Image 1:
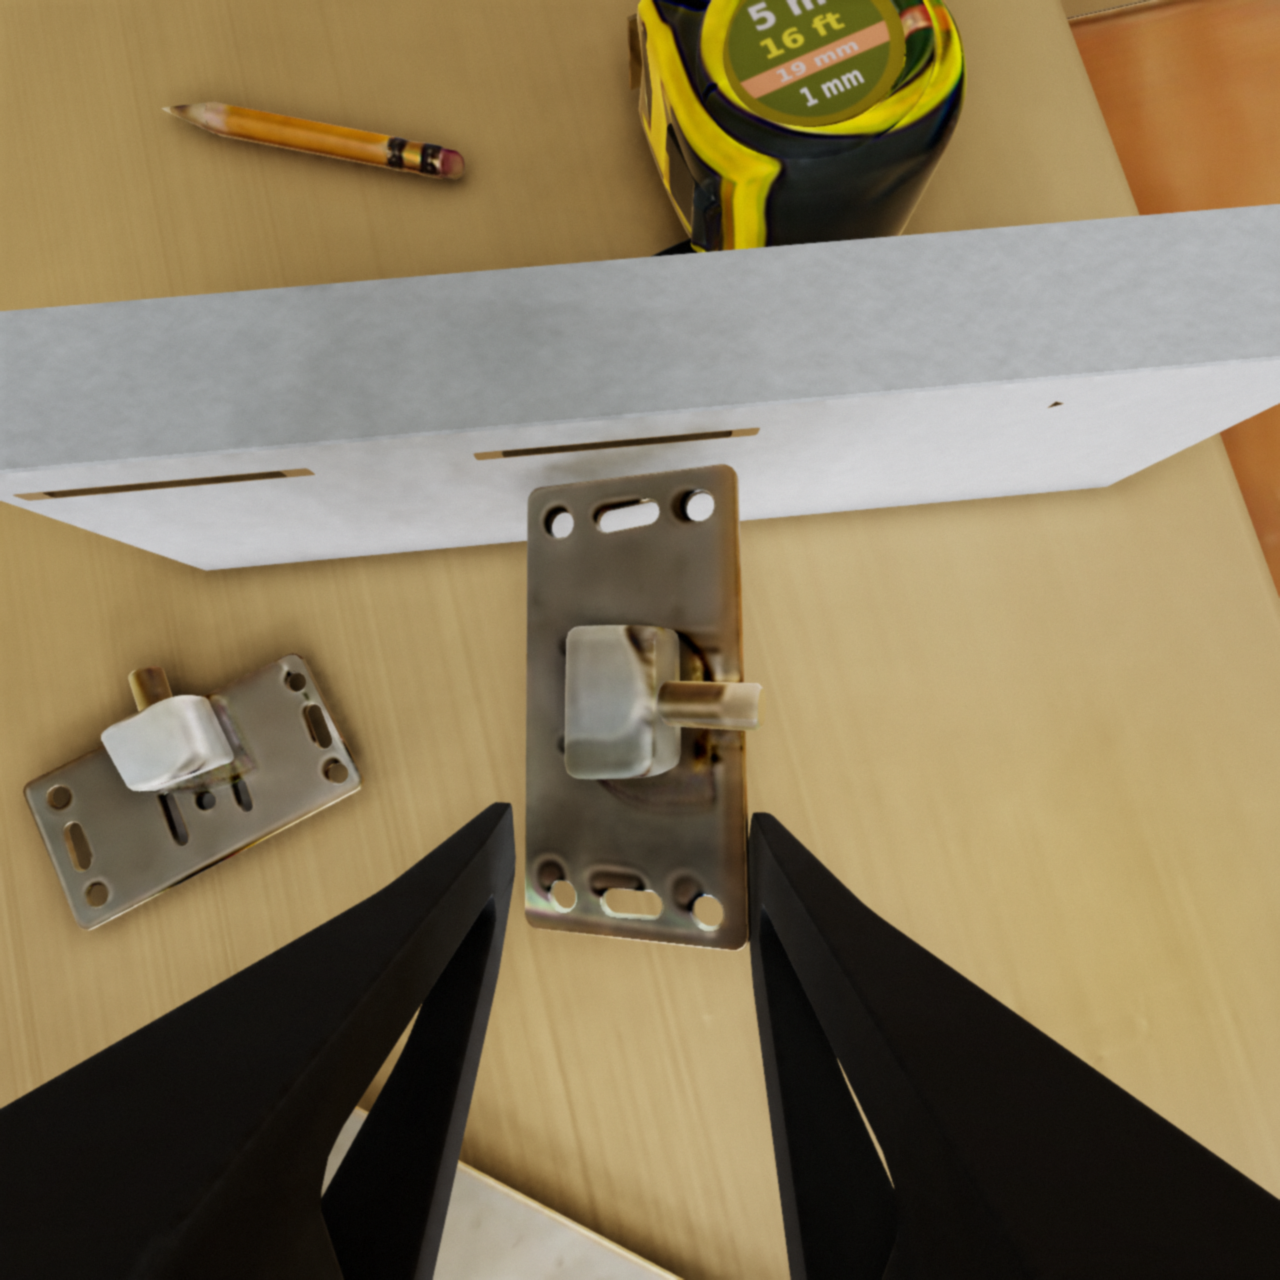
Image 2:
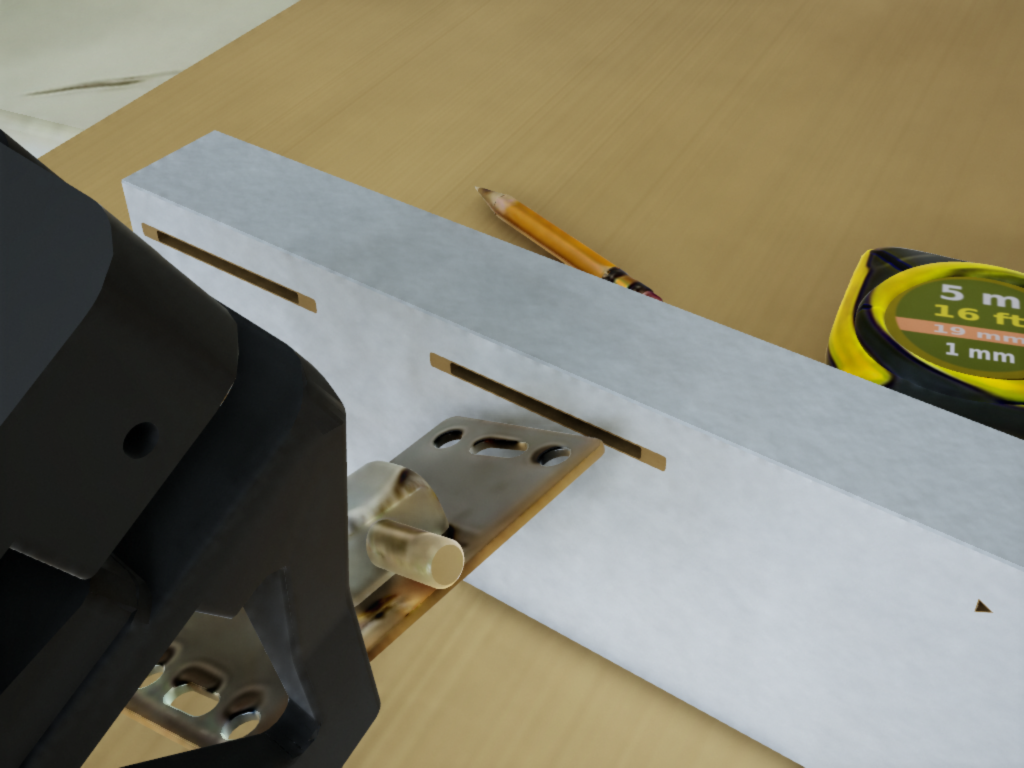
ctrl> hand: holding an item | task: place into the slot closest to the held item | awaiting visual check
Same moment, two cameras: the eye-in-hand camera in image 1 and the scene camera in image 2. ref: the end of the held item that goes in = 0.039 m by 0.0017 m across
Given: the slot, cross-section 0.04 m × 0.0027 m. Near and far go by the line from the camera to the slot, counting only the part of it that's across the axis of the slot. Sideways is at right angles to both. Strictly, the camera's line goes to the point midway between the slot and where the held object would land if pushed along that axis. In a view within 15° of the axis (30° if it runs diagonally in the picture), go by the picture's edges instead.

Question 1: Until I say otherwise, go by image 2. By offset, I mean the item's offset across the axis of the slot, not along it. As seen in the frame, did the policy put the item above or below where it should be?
Below
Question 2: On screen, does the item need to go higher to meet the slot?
Yes
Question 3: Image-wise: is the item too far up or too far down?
Too far down
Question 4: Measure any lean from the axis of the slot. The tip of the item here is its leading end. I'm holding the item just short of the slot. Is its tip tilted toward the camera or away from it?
Toward the camera.
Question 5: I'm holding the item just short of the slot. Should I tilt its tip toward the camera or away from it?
Away from the camera.
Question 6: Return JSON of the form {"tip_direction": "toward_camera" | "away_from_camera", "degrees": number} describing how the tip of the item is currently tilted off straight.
{"tip_direction": "toward_camera", "degrees": 3.8}
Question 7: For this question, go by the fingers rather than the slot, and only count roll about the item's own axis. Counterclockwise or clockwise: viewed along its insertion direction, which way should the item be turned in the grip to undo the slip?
It should be turned clockwise in the grip.
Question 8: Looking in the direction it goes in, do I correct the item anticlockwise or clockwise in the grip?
clockwise
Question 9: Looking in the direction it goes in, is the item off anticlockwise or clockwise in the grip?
anticlockwise
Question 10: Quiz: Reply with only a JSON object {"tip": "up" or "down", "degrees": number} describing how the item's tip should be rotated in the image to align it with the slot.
{"tip": "up", "degrees": 3.2}
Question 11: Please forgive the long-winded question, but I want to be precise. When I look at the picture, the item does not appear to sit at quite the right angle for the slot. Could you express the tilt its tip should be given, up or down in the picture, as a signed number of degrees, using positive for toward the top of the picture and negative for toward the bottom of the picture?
+3.2°
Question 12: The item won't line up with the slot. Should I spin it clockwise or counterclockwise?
Spin it 23.0° clockwise.
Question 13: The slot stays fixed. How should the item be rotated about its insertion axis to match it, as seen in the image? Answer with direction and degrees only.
clockwise 23.0 degrees
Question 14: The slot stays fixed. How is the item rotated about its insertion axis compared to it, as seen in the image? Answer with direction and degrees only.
counterclockwise 23.0 degrees
